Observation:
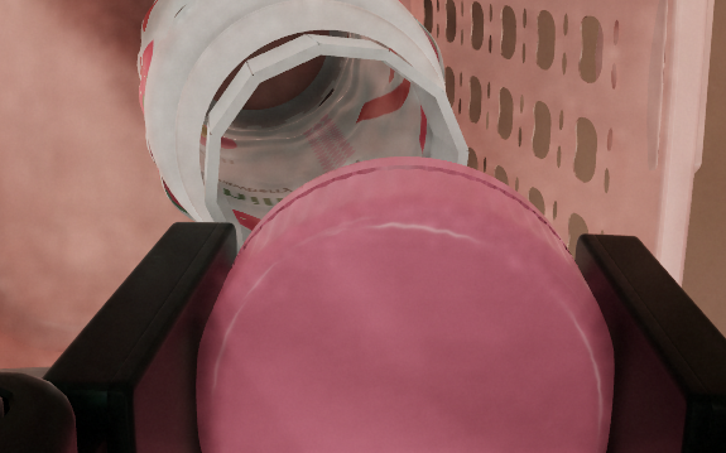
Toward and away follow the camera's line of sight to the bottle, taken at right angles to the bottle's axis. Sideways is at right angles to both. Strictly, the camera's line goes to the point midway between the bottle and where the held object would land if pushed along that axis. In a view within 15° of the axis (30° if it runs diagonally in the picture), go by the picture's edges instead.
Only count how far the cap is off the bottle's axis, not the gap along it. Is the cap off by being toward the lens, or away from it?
Away from the lens, 12.8 mm.
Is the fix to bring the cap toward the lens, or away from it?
Toward the lens, 12.8 mm.
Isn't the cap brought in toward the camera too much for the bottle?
No
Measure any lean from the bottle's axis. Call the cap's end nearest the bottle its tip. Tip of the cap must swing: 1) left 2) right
1
